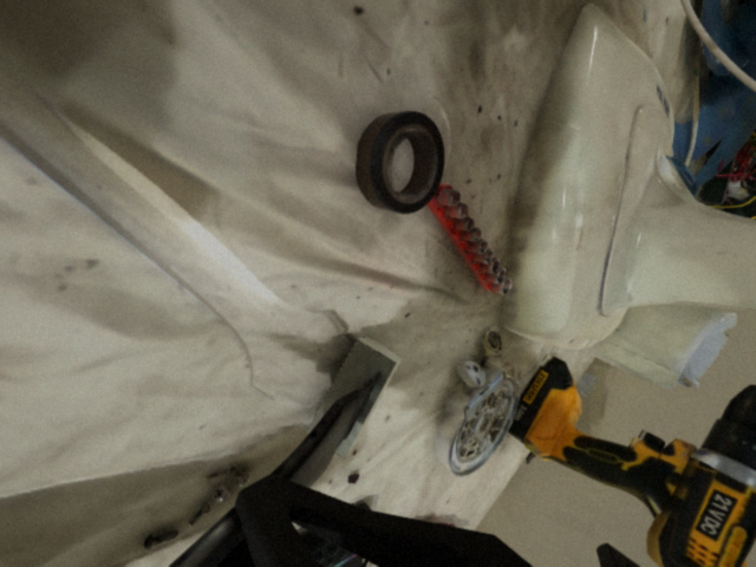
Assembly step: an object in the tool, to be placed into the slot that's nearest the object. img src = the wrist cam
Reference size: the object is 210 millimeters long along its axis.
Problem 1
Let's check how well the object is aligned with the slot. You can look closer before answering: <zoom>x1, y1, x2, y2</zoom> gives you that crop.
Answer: <zoom>130, 247, 450, 567</zoom>
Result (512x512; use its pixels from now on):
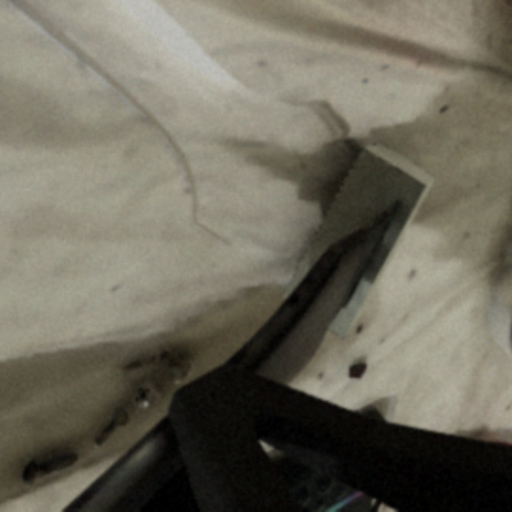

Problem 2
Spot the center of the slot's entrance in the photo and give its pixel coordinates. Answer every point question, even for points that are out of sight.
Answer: [368, 252]

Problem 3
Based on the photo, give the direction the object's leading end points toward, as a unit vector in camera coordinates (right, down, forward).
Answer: [0.33, -0.02, 0.94]

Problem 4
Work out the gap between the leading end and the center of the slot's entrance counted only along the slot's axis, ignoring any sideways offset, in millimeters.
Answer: 8.0

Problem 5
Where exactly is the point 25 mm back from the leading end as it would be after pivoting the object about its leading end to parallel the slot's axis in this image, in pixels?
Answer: [344, 278]

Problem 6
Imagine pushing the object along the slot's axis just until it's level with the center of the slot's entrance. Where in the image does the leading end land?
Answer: [370, 253]

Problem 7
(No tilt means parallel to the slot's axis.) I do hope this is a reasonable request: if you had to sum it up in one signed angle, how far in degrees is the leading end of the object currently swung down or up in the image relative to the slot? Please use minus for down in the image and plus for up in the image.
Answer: +8°

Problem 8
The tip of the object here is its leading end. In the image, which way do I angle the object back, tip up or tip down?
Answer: Tip down

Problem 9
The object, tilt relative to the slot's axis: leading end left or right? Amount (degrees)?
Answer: 8 degrees right

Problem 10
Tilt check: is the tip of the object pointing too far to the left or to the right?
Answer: right
